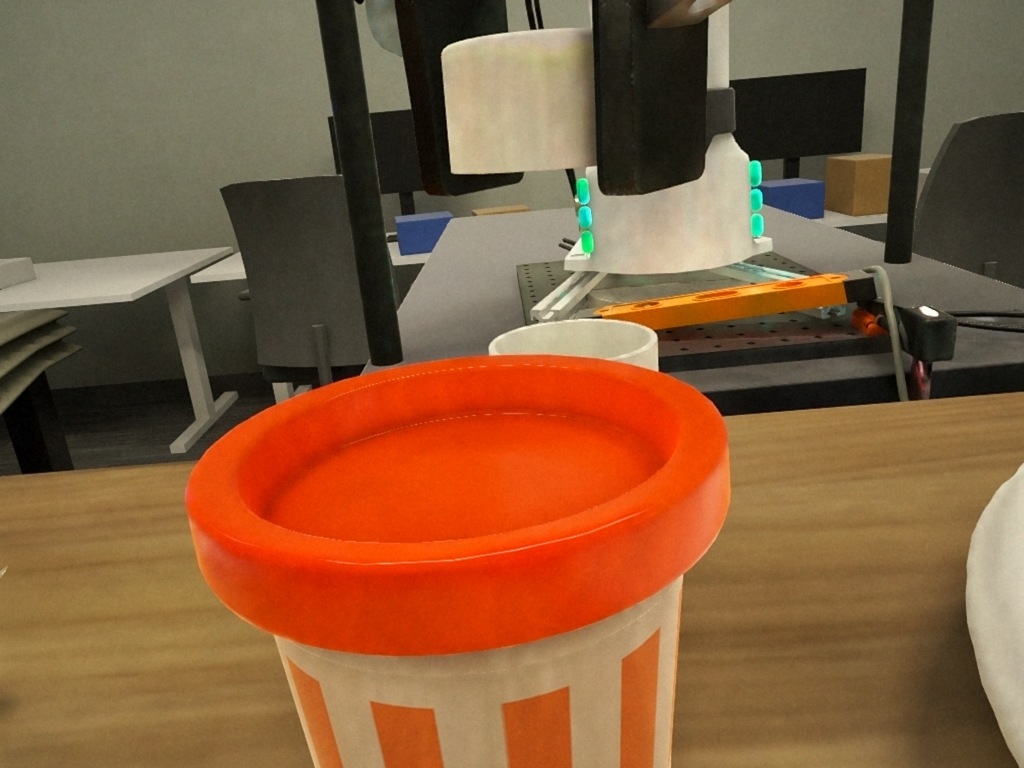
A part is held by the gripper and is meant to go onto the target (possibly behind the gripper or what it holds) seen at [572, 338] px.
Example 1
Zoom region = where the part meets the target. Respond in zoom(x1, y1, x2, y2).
zoom(340, 0, 790, 450)
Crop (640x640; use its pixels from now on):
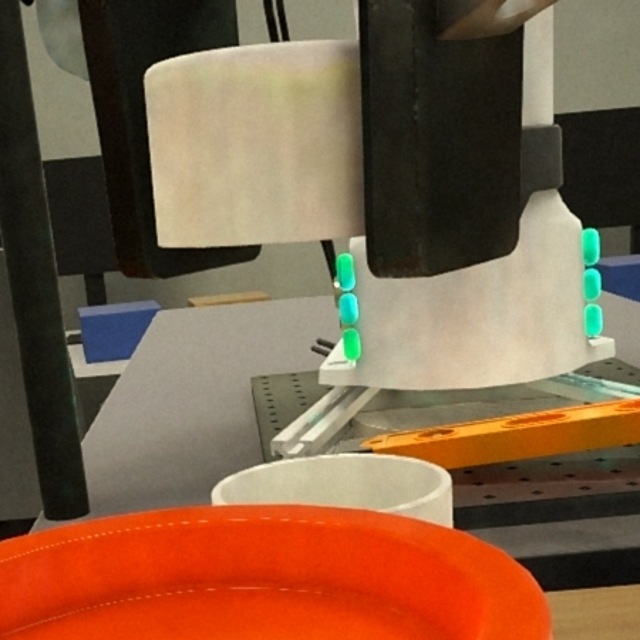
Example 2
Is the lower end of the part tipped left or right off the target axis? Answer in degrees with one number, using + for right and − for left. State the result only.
-1
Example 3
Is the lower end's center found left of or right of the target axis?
Left
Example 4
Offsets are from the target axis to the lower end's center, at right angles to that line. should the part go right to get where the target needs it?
yes
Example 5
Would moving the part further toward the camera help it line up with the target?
Yes
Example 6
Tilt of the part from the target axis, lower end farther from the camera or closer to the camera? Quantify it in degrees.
Closer, 1 degree
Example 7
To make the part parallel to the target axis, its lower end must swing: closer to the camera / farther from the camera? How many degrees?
Farther, 1 degree
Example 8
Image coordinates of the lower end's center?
(294, 237)
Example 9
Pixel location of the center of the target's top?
(330, 482)
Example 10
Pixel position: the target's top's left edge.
(210, 490)
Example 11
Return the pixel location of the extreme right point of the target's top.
(451, 473)
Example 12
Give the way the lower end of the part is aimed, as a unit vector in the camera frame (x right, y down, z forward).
[0.07, 0.95, 0.31]
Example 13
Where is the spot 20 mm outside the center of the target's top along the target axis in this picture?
(320, 319)
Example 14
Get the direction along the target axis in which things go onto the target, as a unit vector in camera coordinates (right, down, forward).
[0.09, 0.94, 0.33]
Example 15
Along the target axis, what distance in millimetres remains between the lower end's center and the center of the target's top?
29 mm
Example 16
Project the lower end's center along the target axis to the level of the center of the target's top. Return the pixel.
(309, 470)
